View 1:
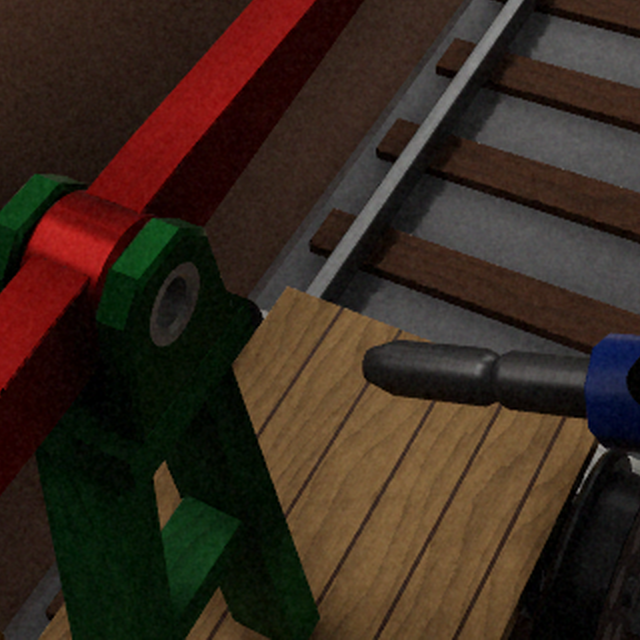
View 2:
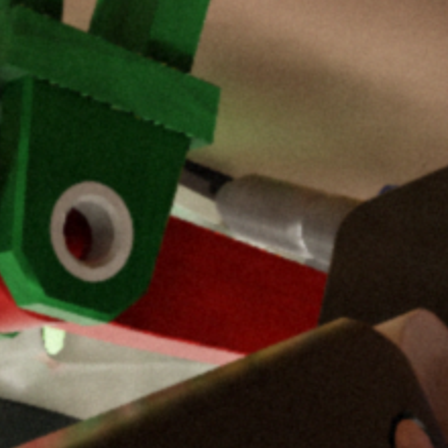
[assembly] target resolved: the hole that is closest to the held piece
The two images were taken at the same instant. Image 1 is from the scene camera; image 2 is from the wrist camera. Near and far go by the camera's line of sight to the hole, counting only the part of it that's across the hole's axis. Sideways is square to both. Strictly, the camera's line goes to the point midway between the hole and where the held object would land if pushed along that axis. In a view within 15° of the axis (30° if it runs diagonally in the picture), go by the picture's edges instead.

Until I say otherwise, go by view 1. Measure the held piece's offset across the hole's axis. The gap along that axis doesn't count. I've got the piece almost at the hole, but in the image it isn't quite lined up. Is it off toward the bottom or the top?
top

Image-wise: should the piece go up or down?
Down

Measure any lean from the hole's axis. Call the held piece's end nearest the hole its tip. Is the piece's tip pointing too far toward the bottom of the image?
Yes

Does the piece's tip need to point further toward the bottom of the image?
No

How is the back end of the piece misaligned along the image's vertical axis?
Tilted up

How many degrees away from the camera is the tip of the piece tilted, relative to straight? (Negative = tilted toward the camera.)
13°

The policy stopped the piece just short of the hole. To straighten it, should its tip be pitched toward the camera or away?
Its tip should be pitched toward the camera.

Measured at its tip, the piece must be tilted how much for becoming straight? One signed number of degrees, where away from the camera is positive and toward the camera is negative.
-13°
